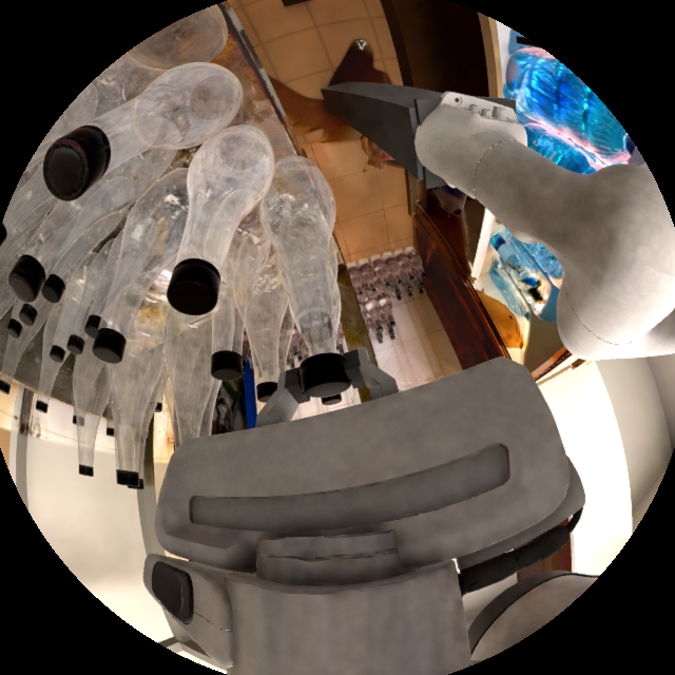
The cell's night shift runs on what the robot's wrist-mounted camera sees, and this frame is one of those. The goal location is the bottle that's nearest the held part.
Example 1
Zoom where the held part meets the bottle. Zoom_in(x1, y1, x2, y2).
zoom_in(250, 290, 390, 430)
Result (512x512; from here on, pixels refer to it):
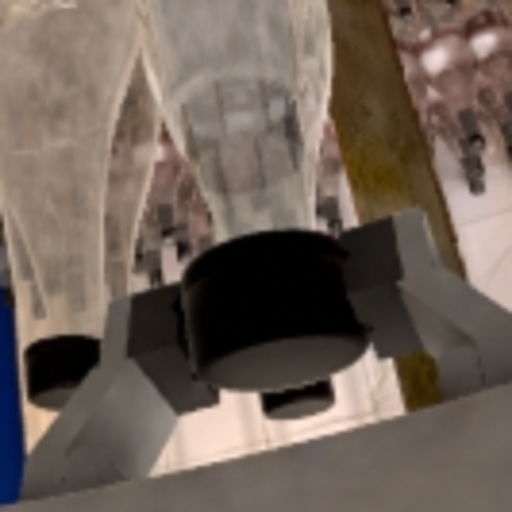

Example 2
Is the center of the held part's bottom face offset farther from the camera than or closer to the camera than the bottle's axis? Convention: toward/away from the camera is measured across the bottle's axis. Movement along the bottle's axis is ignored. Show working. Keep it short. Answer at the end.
Leading end at (266, 269), bottle at (246, 166)
Gap along the axis ≈ 28.3 mm
Pushed straight on, it lands at (241, 134)
Its miss has a component of 32.7 px closer to the camera
Scale that way ≈ 2.74 px/mm
Offset = 32.7 / 2.74 = 11.9 mm
Answer: Closer
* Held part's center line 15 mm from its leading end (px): (281, 350)
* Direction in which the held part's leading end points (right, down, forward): [-0.19, -0.85, 0.50]
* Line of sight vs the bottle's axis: 59°
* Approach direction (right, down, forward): [-0.19, -0.85, 0.49]
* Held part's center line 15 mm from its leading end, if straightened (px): (281, 350)
